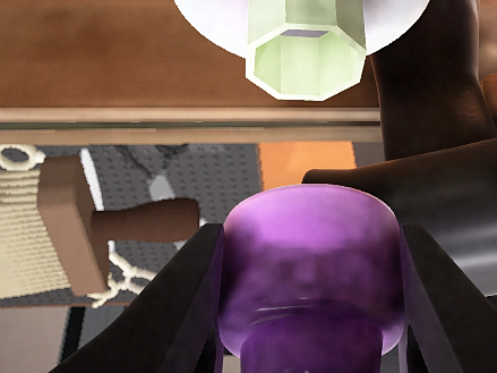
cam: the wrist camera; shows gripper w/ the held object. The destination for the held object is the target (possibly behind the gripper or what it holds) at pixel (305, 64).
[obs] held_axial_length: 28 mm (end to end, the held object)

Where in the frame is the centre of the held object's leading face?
x=311, y=227

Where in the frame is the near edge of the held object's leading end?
x=310, y=179

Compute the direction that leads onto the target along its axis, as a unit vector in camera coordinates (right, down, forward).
[-0.06, -0.79, 0.61]

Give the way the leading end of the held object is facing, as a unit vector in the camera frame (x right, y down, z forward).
[-0.04, -0.78, 0.62]

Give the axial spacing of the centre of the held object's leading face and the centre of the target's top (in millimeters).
31.0 mm

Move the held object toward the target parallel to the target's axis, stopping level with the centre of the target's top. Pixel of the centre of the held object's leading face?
x=308, y=74

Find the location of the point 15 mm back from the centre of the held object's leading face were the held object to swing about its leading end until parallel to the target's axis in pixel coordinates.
x=313, y=320

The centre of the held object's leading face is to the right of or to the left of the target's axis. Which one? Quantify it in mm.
right, 0.5 mm

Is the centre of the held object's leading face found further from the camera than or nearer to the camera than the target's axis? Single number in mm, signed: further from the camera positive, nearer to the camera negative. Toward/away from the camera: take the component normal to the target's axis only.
+2.8

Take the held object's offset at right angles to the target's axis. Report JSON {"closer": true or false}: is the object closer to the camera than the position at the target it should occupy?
{"closer": false}

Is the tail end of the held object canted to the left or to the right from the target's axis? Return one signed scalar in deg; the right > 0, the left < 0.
-1

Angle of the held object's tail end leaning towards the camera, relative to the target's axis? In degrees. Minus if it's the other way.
+1
